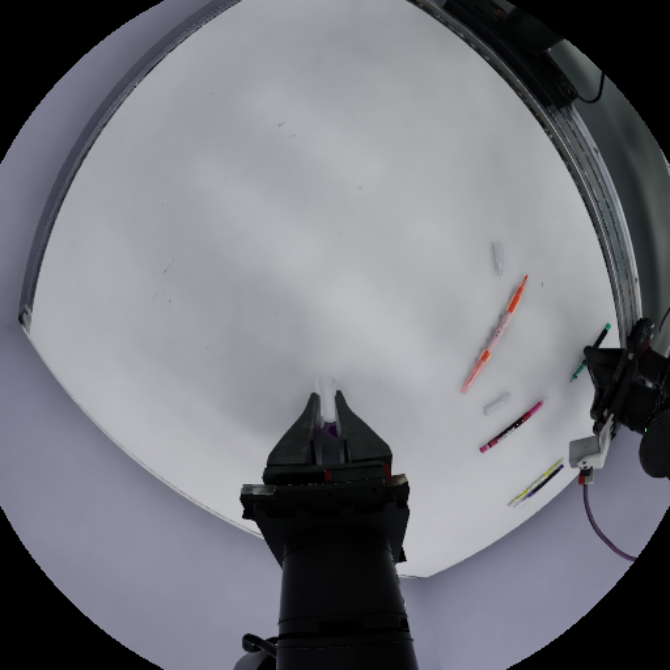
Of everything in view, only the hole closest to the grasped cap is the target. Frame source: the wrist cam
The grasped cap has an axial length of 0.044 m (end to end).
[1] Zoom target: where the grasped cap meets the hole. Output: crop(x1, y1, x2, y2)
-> crop(260, 350, 400, 490)
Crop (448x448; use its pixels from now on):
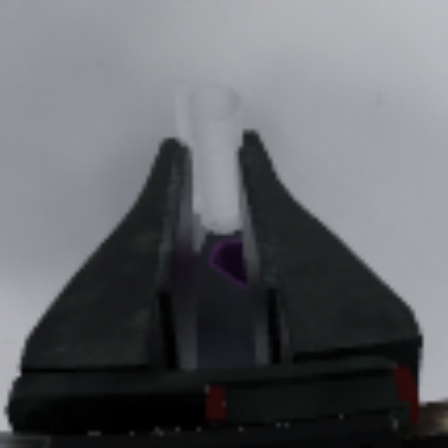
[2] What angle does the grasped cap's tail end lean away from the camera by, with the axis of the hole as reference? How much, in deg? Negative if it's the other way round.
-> 0
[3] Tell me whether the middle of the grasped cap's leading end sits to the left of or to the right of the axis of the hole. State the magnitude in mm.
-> 7.3 mm left
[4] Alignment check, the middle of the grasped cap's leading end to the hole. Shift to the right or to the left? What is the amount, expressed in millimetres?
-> 7.3 mm right
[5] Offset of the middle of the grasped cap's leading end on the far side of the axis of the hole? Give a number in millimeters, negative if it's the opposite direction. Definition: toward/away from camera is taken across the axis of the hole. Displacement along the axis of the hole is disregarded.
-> +2.1
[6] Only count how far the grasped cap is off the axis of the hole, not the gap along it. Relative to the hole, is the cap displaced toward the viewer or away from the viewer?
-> Away from the viewer
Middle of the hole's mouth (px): (249, 261)
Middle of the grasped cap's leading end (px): (217, 214)
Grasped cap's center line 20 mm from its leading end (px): (212, 161)
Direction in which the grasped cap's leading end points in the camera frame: [0.04, 0.83, 0.56]
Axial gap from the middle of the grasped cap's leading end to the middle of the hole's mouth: 18.6 mm
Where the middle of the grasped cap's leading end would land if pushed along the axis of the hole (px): (221, 257)
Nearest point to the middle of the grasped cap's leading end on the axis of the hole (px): (247, 219)
